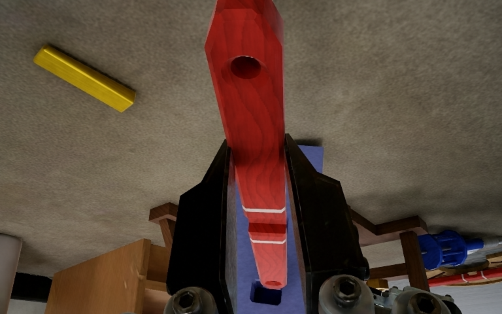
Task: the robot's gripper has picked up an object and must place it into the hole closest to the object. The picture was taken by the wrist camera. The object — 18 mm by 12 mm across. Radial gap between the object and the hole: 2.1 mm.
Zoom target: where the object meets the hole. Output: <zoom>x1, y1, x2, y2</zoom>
<zoom>220, 214, 320, 314</zoom>
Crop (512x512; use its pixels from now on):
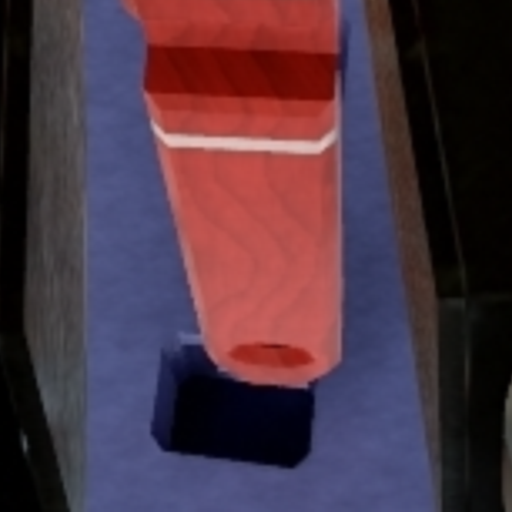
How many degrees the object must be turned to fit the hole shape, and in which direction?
3° clockwise
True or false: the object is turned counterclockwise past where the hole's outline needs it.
True
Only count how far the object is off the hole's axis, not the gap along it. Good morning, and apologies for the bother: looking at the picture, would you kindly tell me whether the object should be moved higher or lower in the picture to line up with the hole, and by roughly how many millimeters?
Lower, by 7 mm
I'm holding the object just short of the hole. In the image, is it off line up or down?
up
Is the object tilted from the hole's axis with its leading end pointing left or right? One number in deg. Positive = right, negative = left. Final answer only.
0
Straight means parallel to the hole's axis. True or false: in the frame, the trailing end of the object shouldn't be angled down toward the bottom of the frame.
False
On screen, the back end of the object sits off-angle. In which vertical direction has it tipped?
Up
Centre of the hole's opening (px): [234, 399]
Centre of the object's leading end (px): [277, 343]
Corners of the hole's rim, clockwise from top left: [164, 330], [319, 350], [308, 470], [148, 449]
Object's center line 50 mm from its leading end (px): [263, 230]
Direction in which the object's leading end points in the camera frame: [0.08, 0.54, 0.84]
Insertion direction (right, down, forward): [0.08, 0.50, 0.86]
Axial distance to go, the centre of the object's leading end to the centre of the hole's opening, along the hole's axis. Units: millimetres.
Unclear from nearly end-on: probably 0 to 19 mm. A side view would settle it.
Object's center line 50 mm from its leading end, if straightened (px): [265, 250]
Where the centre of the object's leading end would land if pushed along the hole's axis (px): [278, 348]
